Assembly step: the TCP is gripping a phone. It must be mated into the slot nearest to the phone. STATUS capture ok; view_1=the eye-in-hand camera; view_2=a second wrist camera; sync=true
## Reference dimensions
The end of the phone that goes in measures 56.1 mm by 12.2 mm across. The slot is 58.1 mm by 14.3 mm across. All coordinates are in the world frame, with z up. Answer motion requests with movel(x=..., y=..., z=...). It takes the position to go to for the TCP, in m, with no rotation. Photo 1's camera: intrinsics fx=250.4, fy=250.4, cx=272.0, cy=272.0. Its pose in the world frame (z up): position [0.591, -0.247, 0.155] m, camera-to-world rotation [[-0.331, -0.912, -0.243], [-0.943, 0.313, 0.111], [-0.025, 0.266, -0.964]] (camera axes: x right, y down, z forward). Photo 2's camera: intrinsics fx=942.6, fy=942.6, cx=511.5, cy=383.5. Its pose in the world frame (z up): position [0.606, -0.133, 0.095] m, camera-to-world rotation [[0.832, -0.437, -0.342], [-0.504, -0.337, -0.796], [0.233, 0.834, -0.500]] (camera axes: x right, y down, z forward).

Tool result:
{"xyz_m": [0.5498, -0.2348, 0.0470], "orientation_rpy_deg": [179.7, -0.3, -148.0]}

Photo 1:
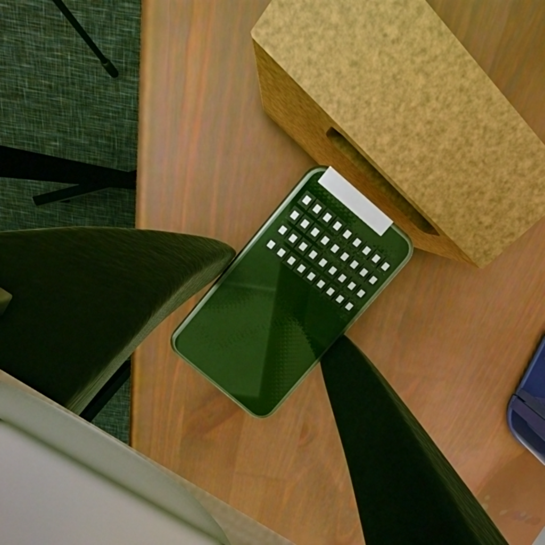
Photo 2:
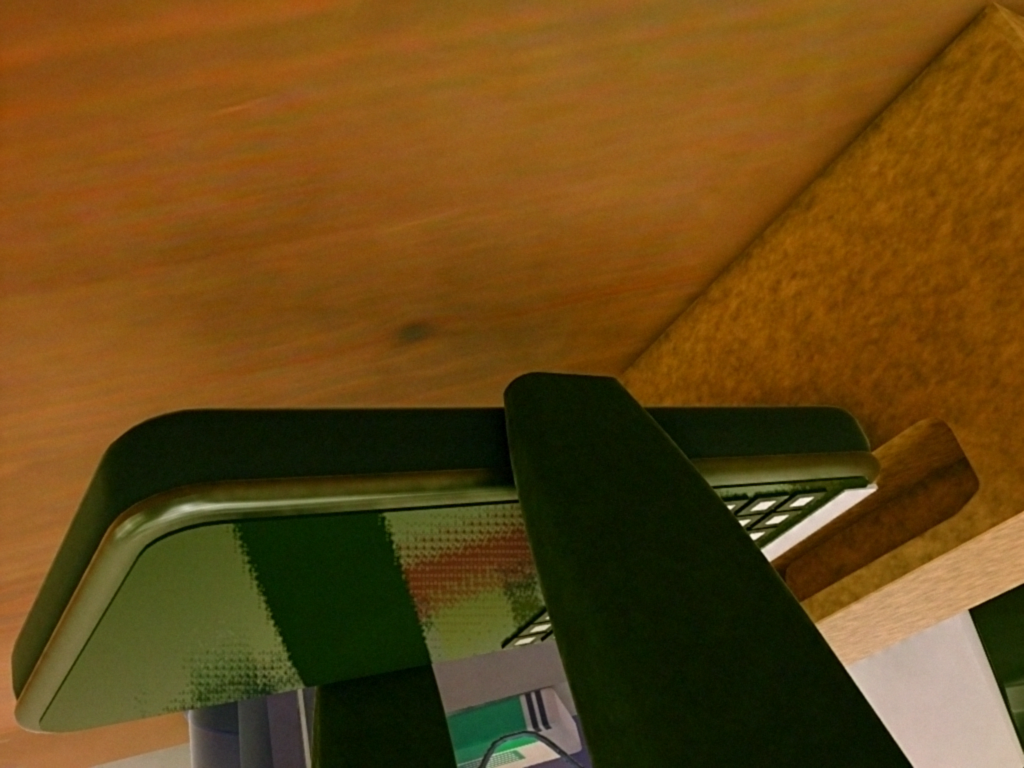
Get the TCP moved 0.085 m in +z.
movel(x=0.5498, y=-0.2348, z=0.1320)
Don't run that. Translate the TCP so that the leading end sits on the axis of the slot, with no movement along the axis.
movel(x=0.5511, y=-0.2341, z=0.0512)
